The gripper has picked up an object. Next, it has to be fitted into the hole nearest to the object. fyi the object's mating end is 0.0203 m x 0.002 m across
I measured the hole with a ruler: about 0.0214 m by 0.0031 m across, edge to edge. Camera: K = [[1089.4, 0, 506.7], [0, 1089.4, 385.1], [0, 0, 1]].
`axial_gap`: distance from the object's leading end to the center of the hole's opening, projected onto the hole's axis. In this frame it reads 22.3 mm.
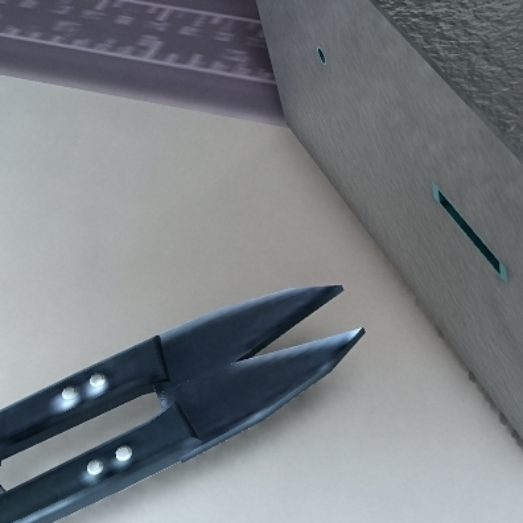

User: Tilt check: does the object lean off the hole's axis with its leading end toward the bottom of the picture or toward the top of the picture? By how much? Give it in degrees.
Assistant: 2° up
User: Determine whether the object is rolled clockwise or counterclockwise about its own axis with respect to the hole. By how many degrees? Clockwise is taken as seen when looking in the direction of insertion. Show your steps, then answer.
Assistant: Across its leading end, its midline runs from (341, 284) to (366, 333)
Matched to the hole, that would run from (342, 287) to (365, 330)
So it's rolled about 9° clockwise
Answer: 9° clockwise
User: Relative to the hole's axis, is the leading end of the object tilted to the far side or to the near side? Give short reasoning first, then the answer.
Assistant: If it were straight, the object would be seen about 79° from end-on
It's seen about 89° from end-on
Its rear end leans 89 - 79 = 10° to the far side, so its leading end points to the near side
Answer: Near side
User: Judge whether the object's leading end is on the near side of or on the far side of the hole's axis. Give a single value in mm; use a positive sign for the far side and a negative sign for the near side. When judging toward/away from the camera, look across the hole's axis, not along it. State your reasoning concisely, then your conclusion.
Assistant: Leading end at (353, 308), hole at (468, 230)
Gap along the axis ≈ 22.3 mm
Pushed straight in, it lands at (465, 258)
Its miss has a component of 13.4 px to the far side
Scale that way ≈ 1.76 px/mm
Offset = 13.4 / 1.76 = 7.6 mm
Answer: 7.6
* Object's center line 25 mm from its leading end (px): (221, 372)
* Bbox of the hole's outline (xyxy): [437, 188, 500, 275]
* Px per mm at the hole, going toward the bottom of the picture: 5.9
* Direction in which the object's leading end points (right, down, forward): [0.89, -0.45, 0.11]
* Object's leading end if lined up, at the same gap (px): (351, 282)
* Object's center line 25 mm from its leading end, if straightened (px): (218, 368)
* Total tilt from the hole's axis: 10°
